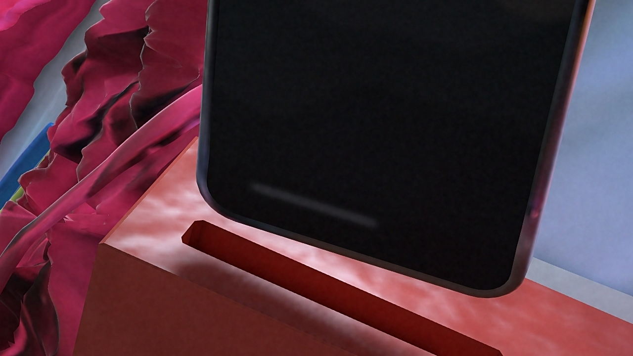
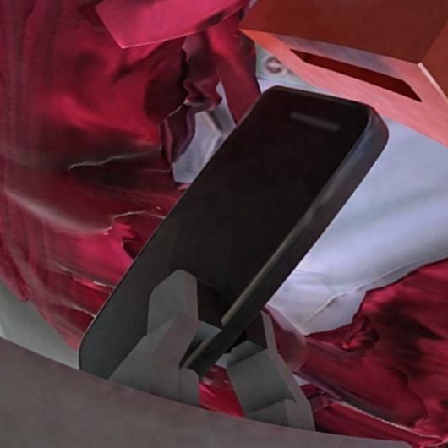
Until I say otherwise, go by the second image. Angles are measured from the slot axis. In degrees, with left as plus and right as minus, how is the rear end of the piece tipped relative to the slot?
+2°
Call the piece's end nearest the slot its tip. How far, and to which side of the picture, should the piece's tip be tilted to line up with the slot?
2° to the left
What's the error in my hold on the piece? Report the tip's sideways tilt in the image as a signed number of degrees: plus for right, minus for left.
2°
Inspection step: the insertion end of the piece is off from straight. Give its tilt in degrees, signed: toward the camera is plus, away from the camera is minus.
-9°
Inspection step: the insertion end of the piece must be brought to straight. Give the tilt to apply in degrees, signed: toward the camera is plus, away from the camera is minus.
9°
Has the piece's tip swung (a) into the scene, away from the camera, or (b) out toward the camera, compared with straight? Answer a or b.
a
